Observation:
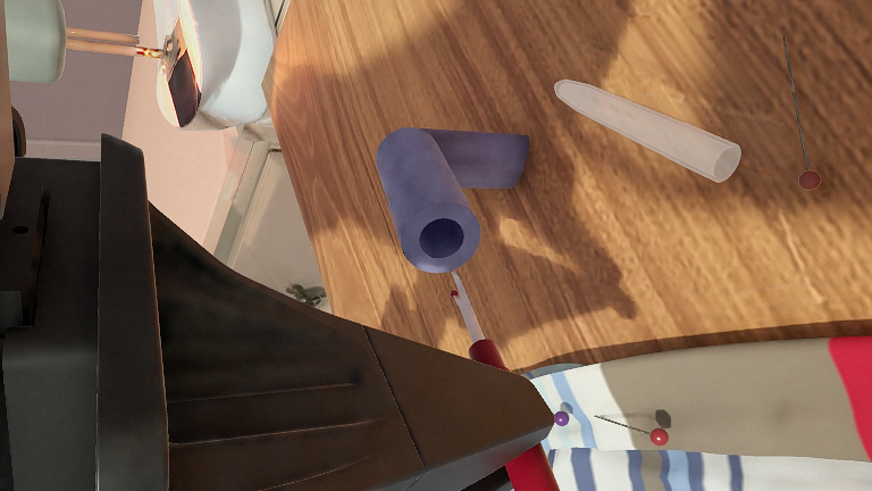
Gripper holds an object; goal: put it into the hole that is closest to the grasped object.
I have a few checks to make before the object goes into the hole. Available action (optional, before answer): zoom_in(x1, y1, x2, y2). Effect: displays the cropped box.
zoom_in(350, 170, 520, 340)
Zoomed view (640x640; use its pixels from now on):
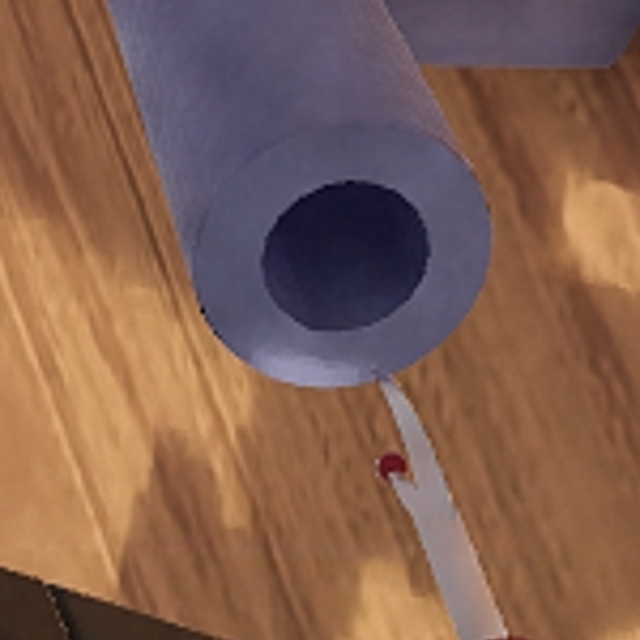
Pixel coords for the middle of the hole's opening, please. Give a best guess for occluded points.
x=345, y=258
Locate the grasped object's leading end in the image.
x=379, y=363
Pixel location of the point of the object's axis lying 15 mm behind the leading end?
x=438, y=515
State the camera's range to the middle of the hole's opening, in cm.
16.8 cm
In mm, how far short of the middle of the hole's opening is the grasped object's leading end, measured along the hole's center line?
14 mm
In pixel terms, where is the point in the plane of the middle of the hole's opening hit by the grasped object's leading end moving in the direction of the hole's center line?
x=333, y=252
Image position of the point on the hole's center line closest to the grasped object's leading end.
x=392, y=370
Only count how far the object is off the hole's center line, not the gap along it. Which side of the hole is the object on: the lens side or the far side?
the lens side
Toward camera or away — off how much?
1 mm toward the camera.
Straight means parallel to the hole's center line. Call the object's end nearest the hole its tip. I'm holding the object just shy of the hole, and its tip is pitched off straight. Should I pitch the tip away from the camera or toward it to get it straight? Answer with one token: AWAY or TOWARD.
AWAY
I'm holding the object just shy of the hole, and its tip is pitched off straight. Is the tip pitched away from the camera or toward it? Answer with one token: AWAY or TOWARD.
TOWARD
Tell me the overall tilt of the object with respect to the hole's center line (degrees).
4
